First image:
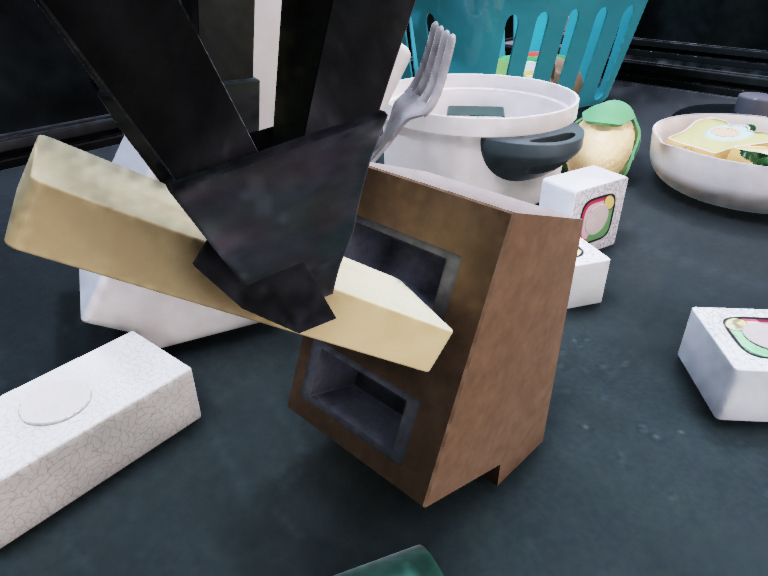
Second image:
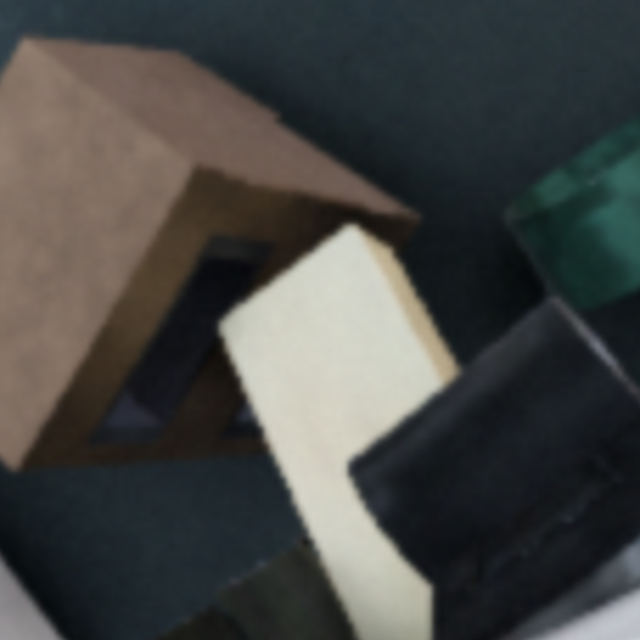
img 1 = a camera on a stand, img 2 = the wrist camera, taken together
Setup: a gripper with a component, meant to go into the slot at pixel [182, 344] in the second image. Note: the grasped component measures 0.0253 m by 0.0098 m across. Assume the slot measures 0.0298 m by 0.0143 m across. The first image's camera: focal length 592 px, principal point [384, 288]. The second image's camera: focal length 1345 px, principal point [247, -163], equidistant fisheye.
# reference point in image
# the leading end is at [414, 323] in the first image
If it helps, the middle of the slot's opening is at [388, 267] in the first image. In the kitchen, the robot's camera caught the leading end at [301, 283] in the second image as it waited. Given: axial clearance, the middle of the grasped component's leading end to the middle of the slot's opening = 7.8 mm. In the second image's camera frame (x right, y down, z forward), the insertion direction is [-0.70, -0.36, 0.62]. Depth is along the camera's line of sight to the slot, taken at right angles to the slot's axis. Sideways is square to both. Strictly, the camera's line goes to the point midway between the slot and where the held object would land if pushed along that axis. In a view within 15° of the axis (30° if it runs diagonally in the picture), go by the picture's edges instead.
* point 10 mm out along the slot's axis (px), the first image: [360, 268]
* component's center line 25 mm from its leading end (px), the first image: [317, 288]
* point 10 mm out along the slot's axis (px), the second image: [230, 384]
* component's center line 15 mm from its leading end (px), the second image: [342, 364]
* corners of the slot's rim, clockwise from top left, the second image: [206, 255], [259, 263], [161, 425], [103, 426]
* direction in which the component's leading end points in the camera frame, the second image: [-0.34, -0.54, 0.77]
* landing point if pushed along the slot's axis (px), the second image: [263, 254]
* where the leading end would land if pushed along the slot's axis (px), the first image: [435, 319]

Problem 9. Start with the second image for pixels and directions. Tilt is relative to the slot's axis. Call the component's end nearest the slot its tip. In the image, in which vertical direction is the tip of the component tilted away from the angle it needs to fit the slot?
Up

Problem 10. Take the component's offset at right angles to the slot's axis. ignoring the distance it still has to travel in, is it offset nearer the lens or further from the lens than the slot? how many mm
further from the lens, 2 mm

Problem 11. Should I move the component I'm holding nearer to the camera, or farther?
I should move it nearer.

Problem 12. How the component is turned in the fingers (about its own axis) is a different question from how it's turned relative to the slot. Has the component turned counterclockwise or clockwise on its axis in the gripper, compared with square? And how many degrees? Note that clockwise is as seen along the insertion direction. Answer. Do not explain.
0°

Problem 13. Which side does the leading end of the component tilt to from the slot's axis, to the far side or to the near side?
far side

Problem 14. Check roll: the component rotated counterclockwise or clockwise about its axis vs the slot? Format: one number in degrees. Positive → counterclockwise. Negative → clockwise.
-8

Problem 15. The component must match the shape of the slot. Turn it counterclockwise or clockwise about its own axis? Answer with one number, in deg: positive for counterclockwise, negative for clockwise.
8
